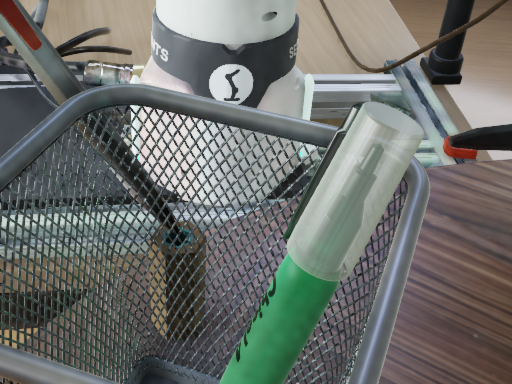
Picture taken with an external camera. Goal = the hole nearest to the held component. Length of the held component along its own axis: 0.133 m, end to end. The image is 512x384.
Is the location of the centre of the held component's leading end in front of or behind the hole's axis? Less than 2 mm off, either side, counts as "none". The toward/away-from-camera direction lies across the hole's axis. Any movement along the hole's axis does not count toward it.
none
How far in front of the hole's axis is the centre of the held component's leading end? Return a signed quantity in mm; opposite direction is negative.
0
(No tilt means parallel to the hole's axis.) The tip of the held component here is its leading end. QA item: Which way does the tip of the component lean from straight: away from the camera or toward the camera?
The tip leans 3° away from the camera.
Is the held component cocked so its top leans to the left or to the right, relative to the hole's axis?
left
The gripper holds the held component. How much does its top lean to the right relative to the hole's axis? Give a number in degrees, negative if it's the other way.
-29
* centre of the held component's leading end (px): [178, 234]
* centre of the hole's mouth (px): [177, 237]
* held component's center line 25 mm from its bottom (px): [141, 186]
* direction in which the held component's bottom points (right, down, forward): [0.42, 0.67, 0.61]
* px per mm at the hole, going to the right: 2.8
